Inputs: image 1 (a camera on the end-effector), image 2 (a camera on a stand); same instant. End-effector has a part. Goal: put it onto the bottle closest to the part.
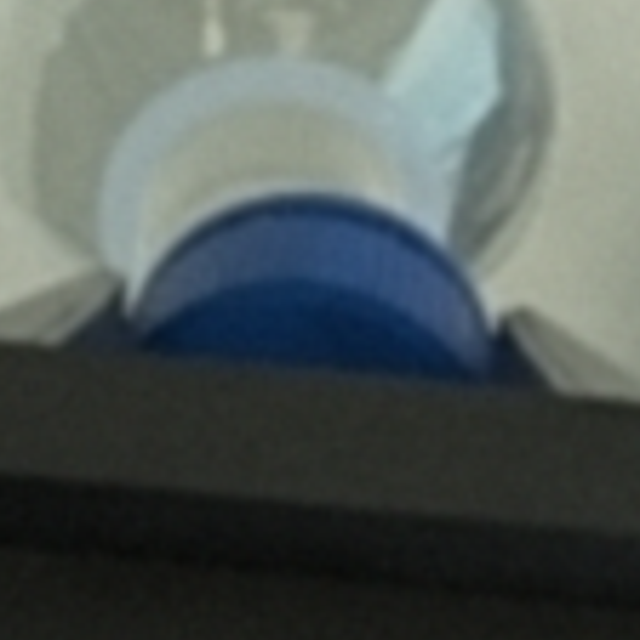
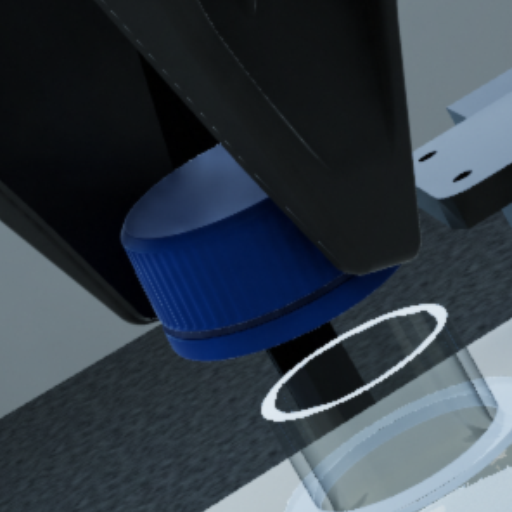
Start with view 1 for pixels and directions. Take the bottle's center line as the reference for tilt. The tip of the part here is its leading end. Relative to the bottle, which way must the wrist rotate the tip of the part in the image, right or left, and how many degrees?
Left, 5.5 degrees
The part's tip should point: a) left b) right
a
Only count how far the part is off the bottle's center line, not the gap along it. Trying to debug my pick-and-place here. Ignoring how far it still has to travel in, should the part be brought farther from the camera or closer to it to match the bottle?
Closer
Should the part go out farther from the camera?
No
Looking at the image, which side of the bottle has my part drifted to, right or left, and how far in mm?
Right, 2.8 mm
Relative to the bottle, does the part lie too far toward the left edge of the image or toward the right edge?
It lies too far toward the right edge.
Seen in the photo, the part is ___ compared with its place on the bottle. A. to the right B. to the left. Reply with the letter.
A
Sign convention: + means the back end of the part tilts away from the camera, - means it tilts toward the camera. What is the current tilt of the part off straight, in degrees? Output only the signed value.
-1.9
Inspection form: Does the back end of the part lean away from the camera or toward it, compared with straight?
The back end leans 1.9° toward the camera.
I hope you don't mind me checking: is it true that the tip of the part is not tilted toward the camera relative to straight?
Yes
